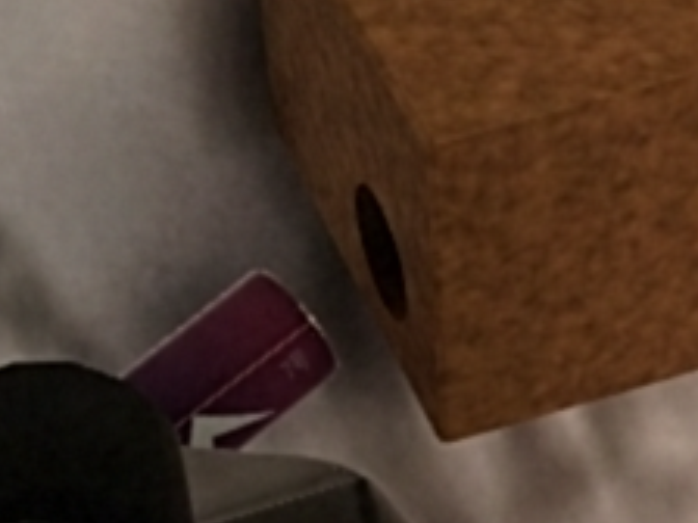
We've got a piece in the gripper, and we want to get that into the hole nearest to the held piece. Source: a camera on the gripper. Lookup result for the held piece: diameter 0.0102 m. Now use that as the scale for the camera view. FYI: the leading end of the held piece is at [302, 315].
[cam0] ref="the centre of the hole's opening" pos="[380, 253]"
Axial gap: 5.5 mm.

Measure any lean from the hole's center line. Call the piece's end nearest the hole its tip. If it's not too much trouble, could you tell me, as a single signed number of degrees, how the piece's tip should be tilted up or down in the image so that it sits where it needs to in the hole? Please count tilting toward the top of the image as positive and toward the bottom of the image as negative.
-22°

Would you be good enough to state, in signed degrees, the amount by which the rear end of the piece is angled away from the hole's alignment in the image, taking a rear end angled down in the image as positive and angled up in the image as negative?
+22°

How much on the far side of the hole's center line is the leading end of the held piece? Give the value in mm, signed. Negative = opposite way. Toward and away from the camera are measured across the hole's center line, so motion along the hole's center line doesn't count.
8.2

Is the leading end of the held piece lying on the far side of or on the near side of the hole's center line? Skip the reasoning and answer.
far side

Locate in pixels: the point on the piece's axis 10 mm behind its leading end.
[203, 394]

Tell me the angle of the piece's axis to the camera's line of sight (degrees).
81

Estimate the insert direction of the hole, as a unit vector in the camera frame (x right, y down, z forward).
[0.96, -0.26, 0.10]

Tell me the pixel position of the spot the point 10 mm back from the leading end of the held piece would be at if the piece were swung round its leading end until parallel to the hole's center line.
[181, 349]

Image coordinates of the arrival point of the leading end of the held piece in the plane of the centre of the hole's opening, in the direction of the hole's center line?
[369, 296]
